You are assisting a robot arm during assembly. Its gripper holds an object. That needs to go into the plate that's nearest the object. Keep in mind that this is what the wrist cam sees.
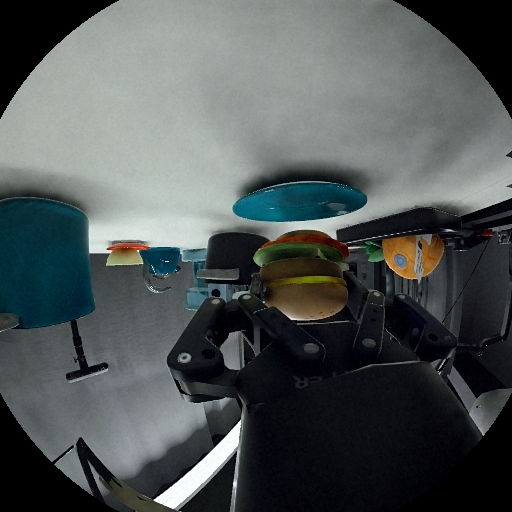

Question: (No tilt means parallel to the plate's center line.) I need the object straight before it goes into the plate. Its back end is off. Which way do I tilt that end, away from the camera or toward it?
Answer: Away from the camera.
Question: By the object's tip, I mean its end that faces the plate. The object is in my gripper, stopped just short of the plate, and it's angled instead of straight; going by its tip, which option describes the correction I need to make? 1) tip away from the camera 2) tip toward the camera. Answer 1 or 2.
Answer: 2
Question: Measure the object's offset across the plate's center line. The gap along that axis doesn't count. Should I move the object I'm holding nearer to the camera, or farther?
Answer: I should move it nearer.
